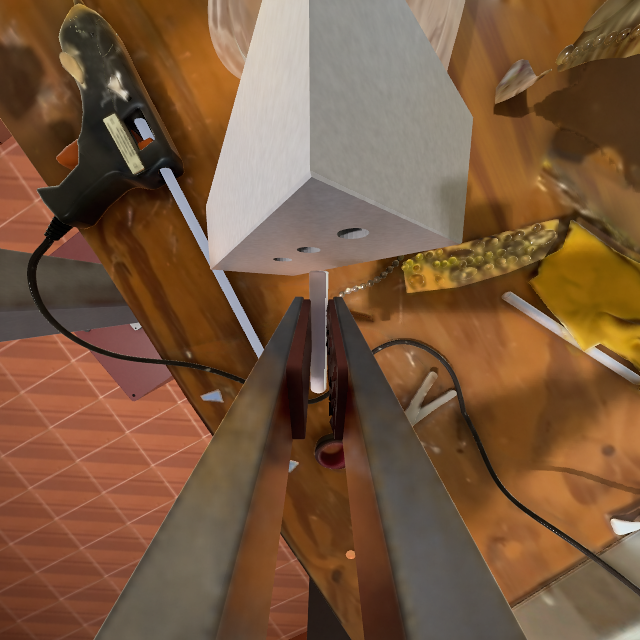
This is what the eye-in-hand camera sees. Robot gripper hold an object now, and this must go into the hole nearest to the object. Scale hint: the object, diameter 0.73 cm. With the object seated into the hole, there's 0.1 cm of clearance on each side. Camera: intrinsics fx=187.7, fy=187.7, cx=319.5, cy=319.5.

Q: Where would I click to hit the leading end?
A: [318, 271]
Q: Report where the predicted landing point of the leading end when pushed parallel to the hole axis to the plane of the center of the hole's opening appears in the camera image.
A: [318, 248]
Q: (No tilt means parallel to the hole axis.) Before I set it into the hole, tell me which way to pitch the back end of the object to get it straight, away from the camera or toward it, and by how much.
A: Toward the camera by 12°
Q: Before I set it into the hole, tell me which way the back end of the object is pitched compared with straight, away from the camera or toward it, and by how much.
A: Away from the camera by 12°
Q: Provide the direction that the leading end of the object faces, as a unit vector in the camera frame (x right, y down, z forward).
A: [0.00, -0.95, -0.32]
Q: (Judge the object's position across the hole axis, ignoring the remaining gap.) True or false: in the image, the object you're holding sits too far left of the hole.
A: False
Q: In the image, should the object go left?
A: Yes
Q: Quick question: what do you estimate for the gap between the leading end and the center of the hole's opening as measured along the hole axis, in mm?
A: 8.3 mm
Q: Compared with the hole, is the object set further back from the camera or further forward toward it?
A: Further forward
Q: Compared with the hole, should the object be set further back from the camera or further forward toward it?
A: Further back
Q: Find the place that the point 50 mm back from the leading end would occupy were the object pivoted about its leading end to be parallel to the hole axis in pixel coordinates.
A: [318, 396]
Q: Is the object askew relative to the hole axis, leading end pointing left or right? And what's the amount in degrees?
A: 0°
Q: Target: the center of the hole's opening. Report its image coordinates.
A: [308, 250]
